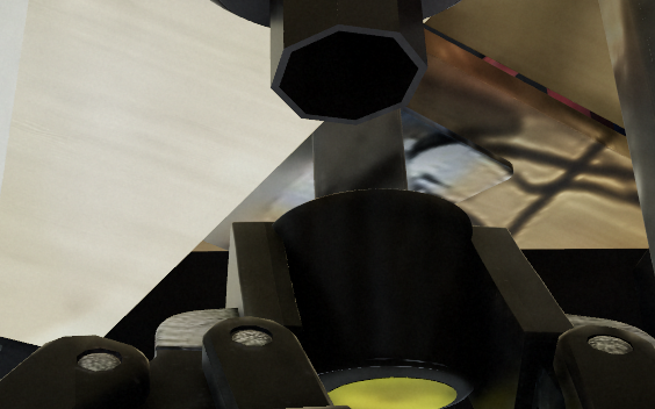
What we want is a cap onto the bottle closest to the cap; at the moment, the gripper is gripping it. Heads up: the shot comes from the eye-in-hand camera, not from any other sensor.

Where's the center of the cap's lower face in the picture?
(367,235)

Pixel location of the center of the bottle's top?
(348,77)

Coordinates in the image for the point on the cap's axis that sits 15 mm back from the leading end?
(373,323)

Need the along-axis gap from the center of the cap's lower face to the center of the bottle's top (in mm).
29.2

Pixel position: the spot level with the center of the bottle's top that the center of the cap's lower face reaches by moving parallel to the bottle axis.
(359,91)

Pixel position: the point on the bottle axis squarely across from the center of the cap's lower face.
(355,222)

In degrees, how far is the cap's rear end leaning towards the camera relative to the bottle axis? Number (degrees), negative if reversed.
-7

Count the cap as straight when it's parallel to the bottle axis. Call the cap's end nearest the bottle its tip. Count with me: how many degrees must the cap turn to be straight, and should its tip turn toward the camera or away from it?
7 degrees, away from the camera.

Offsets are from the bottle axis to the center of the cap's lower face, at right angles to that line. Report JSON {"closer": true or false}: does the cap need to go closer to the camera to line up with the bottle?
{"closer": true}

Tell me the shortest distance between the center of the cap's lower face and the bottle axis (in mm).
4.3
